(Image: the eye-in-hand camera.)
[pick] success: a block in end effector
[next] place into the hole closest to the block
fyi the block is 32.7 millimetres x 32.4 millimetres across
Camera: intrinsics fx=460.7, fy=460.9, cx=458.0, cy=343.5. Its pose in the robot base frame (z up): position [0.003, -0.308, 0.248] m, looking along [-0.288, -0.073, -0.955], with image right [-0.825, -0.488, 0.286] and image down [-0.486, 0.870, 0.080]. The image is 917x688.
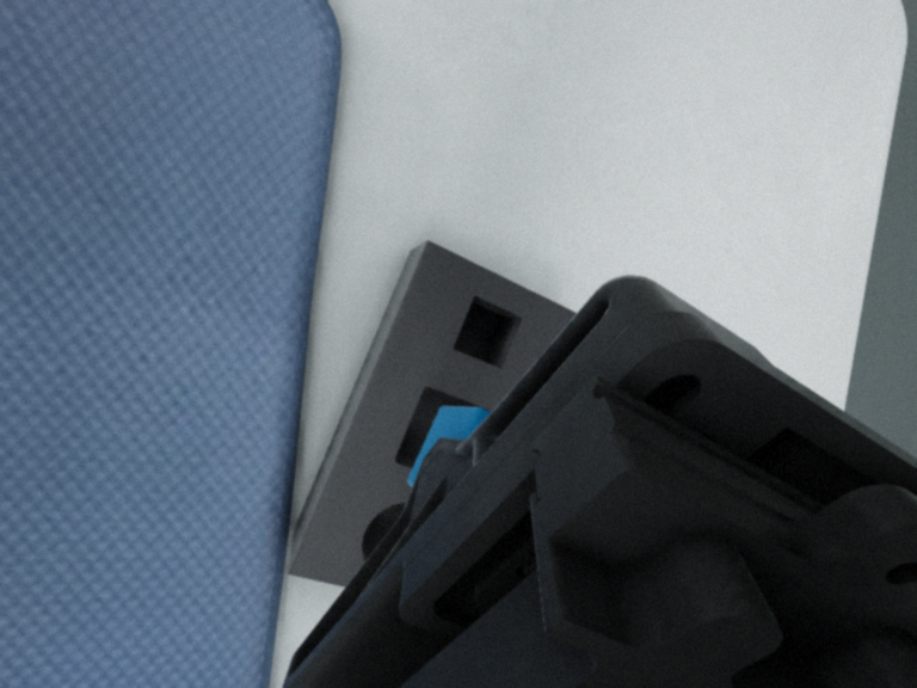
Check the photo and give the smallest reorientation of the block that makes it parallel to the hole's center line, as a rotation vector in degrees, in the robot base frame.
[-12, -3, 0]

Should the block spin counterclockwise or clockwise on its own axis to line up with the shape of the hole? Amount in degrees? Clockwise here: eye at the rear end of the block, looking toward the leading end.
6° counterclockwise

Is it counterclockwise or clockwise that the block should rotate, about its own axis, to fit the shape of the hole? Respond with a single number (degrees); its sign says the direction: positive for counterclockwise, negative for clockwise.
6

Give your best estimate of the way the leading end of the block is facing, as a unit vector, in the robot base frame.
[-0.05, 0.21, -0.98]

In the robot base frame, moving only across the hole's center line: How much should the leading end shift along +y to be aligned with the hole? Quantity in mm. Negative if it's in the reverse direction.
-1

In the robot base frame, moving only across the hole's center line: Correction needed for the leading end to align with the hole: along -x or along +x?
-x

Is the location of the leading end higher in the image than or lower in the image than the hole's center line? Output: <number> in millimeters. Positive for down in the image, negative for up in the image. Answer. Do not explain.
-2

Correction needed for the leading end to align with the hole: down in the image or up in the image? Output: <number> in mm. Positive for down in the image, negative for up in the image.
2

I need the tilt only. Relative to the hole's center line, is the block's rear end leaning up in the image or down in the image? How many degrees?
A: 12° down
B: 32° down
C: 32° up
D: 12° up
D
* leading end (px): (460, 460)
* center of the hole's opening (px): (446, 436)
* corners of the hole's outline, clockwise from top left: (425, 385), (495, 412), (466, 485), (393, 462)
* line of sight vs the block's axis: 21°
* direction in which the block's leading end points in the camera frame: [-0.33, 0.13, 0.93]
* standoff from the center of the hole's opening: 38 mm
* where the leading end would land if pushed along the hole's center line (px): (436, 433)
